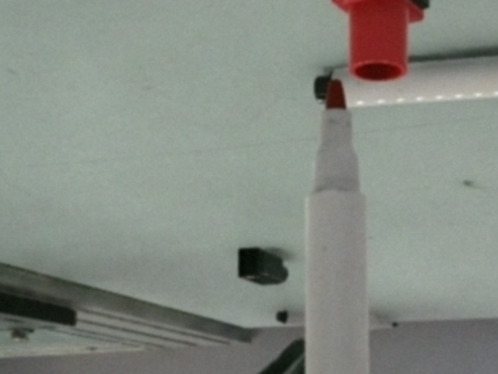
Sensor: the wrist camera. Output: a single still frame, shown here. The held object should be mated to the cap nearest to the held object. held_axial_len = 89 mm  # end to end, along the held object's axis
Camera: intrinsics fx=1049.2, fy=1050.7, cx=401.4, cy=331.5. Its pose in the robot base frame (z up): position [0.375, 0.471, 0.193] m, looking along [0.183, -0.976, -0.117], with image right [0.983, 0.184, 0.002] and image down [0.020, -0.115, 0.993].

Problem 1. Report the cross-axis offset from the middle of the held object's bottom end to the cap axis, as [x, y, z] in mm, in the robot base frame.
[7.3, -5.0, 0.0]
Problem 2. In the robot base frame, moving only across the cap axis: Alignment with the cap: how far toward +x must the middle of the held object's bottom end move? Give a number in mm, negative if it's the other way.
7
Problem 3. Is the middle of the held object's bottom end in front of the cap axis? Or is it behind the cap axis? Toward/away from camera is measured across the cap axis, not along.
In front
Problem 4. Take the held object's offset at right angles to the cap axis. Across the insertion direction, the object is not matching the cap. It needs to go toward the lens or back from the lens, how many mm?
Back from the lens, 6 mm.
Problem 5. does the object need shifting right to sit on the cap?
yes
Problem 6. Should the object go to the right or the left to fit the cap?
It should go to the right.
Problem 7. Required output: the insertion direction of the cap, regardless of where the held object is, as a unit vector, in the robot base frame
[0.00, 0.00, -1.00]
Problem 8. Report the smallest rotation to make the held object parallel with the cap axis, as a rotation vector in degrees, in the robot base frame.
[1, 0, 0]
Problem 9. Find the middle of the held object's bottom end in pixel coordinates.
[335, 80]
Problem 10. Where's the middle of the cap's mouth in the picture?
[378, 71]
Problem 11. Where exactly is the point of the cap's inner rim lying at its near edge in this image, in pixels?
[378, 62]
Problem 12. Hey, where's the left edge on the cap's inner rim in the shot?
[354, 71]
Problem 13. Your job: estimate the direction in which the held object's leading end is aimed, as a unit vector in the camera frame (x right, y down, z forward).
[-0.01, -0.99, 0.14]
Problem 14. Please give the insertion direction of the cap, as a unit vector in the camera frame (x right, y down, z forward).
[0.00, -0.99, 0.12]
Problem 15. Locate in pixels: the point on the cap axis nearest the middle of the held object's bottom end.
[378, 94]
